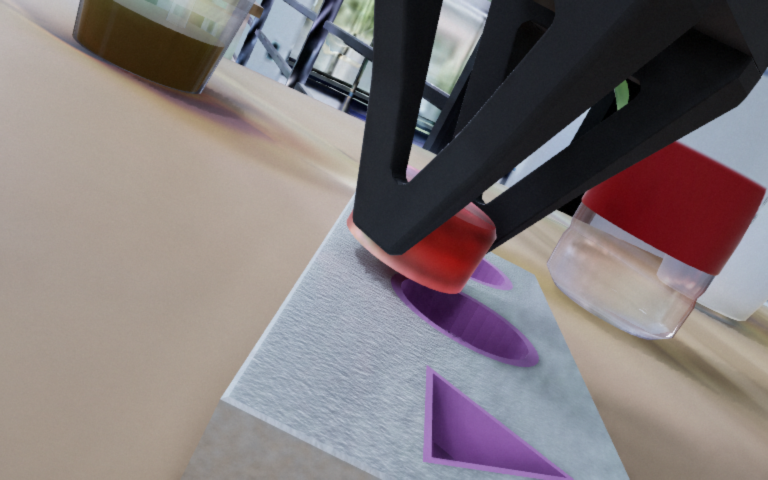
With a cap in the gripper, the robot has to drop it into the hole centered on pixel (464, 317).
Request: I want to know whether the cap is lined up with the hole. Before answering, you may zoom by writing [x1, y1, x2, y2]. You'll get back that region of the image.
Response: [140, 0, 610, 470]
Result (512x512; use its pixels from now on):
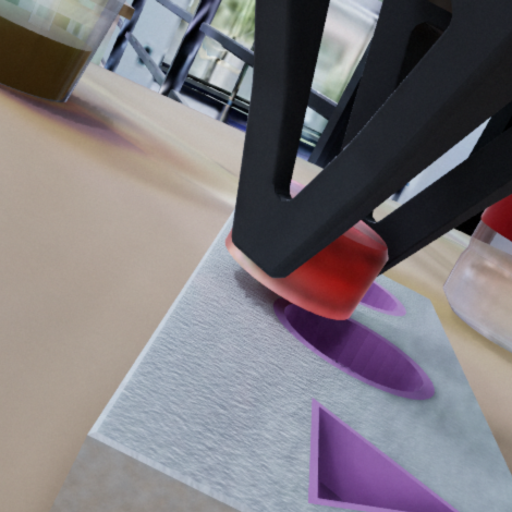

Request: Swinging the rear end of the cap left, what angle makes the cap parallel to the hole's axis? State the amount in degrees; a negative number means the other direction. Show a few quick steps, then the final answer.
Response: Bottom at x=288, y=275
10 mm back along its center line: x=312, y=238
If it were straight, that would be at x=309, y=237
The difference has a component of 3.1 px right
At about 4.55 px/mm, that's 3.1 / 4.55 = 0.7 mm
Its rear end leans asin(0.7 / 10) = 4° that way, so its bottom points left
Final answer: 4

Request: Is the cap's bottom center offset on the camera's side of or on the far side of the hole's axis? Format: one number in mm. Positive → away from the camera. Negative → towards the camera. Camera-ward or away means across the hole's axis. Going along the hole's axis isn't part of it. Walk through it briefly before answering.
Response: Bottom at x=288, y=275, hole at x=353, y=345
Gap along the axis ≈ 4.8 mm
Pushed straight in, it lands at x=278, y=293
Its miss has a component of 8.0 px away from the camera
Scale that way ≈ 1.26 px/mm
Offset = 8.0 / 1.26 = 6.3 mm
Final answer: 6.3

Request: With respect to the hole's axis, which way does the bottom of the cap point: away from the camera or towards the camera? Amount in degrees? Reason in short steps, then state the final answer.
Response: Bottom at x=288, y=275
10 mm back along its center line: x=312, y=238
If it were straight, that would be at x=309, y=237
The difference has a component of 0.2 px towards the camera
At about 0.91 px/mm, that's 0.2 / 0.91 = 0.2 mm
Its rear end leans asin(0.2 / 10) = 1° that way, so its bottom points away from the camera
Final answer: away, 1 degree

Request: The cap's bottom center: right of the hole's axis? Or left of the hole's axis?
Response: left

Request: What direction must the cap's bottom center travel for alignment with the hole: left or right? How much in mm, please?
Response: right, 19.8 mm

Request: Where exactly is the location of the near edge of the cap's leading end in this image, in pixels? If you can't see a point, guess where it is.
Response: x=274, y=292

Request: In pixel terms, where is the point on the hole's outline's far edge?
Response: x=360, y=325

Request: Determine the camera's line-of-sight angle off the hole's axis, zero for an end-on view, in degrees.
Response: 74 degrees

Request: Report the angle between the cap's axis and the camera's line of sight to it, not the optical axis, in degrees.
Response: 74 degrees

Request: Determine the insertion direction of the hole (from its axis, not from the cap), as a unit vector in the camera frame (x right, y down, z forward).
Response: [-0.45, 0.86, 0.24]

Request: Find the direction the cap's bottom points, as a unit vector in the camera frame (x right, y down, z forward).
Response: [-0.51, 0.82, 0.28]

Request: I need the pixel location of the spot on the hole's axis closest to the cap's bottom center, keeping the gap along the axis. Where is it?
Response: x=364, y=326
